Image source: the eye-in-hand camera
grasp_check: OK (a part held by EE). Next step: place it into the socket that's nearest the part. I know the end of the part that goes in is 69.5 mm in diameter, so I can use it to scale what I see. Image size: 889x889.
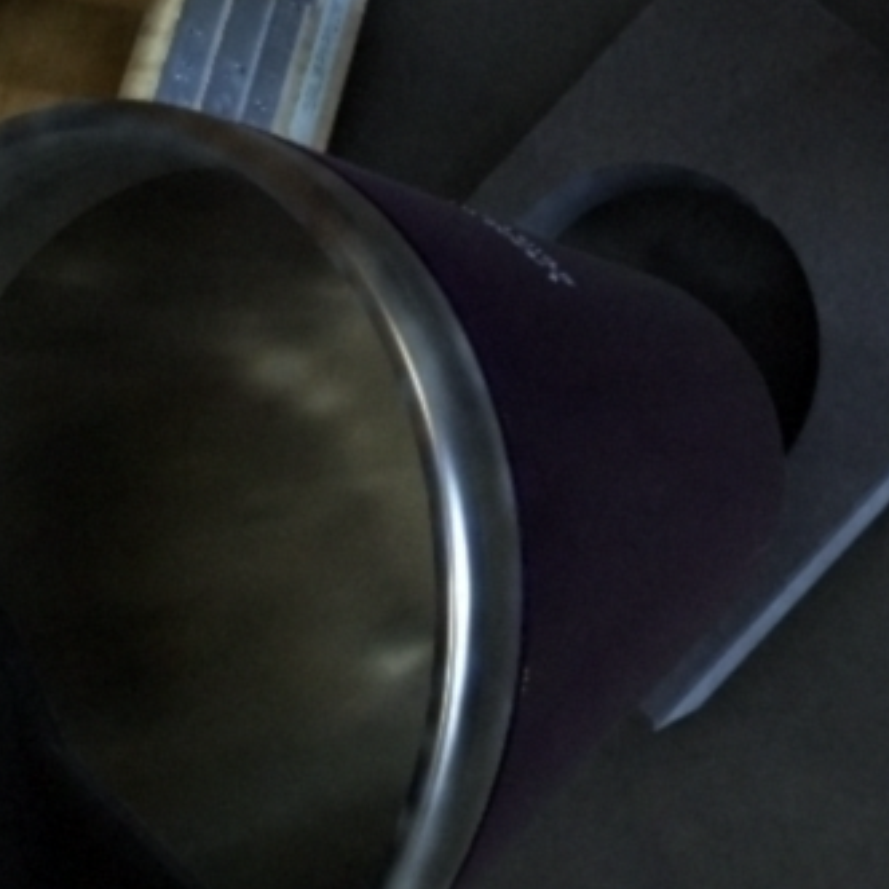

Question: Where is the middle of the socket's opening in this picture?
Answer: (639, 334)
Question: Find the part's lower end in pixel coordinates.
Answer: (605, 451)
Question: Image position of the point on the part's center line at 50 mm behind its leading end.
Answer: (504, 471)
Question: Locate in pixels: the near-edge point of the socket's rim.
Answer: (816, 385)
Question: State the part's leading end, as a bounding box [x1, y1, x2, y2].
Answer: [445, 270, 785, 649]
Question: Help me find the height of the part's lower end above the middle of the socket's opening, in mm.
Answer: 15.7 mm
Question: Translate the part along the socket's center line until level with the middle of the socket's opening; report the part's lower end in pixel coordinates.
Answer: (627, 454)
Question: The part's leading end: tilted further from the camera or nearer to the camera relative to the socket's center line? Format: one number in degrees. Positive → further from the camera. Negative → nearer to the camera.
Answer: -1
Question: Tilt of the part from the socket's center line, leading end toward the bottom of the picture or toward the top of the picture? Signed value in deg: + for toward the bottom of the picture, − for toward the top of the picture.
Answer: -6
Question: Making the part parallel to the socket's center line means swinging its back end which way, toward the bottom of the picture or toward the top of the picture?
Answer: Up
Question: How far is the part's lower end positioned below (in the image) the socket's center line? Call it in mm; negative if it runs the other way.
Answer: 22.9
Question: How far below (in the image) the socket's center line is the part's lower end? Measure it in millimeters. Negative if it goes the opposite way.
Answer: 22.9
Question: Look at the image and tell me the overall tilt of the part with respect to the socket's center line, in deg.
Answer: 6°
